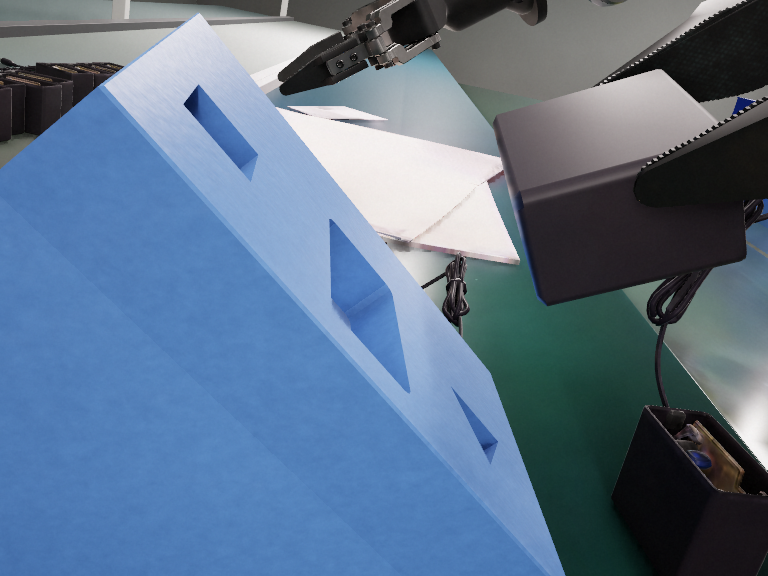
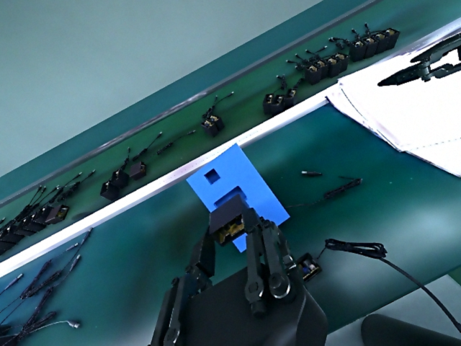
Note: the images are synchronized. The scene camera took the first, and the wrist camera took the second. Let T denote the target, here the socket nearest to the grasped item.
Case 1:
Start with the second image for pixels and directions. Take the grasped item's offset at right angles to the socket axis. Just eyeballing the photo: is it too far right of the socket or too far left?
It's too far left.
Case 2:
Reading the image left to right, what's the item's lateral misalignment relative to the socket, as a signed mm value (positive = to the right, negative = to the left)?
-2.5 mm
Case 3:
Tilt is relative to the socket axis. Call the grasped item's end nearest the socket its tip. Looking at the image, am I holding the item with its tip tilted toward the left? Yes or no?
Yes
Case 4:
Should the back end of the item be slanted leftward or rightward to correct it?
It should be slanted leftward.
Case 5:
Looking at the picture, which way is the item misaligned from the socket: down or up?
Down
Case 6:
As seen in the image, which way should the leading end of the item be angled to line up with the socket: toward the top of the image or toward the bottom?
bottom
